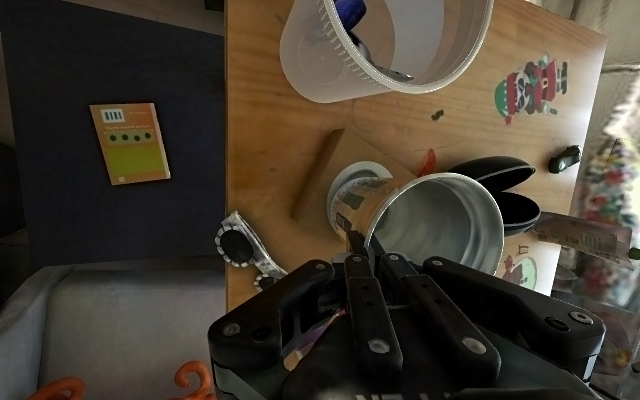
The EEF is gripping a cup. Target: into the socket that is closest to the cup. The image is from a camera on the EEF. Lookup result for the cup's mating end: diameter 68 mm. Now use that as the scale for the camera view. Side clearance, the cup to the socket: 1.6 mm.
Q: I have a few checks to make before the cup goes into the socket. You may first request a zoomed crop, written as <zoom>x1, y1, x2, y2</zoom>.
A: <zoom>300, 90, 550, 340</zoom>
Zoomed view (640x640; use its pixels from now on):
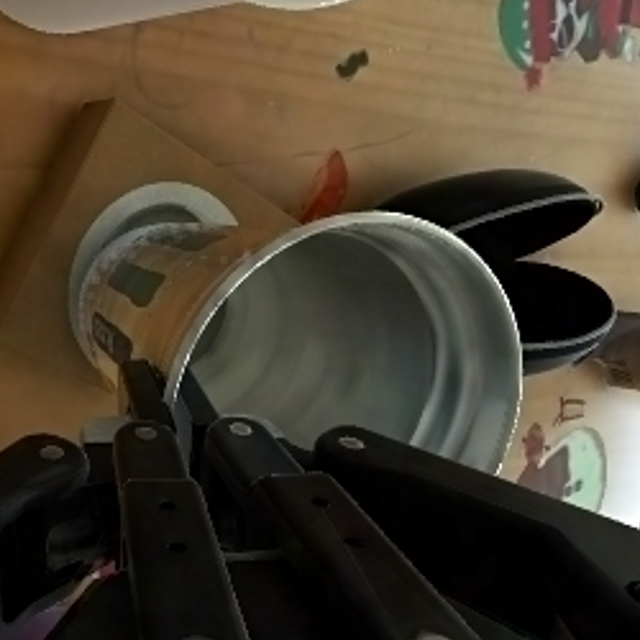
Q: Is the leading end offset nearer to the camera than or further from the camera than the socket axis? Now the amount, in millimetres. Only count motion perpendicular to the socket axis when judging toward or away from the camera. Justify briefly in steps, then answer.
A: Leading end at (154, 304), socket at (164, 288)
Gap along the axis ≈ 6.6 mm
Pushed straight in, it lands at (146, 301)
Its miss has a component of 12.3 px nearer to the camera
Scale that way ≈ 2.02 px/mm
Offset = 12.3 / 2.02 = 6.1 mm
Final answer: nearer, 6.1 mm
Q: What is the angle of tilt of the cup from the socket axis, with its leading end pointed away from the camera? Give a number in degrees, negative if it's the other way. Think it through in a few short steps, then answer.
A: Leading end at (154, 304)
50 mm back along its center line: (210, 336)
If it were straight, that would be at (230, 335)
The difference has a component of 16.7 px nearer to the camera
At about 2.36 px/mm, that's 16.7 / 2.36 = 7.1 mm
Its tail end leans asin(7.1 / 50) = 8° that way, so its leading end points further from the camera
Final answer: 8
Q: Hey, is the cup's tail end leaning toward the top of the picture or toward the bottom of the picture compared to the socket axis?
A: down
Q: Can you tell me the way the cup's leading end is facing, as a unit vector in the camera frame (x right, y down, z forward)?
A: [-0.23, -0.19, 0.96]
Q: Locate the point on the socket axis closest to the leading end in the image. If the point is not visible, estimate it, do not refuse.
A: (173, 291)
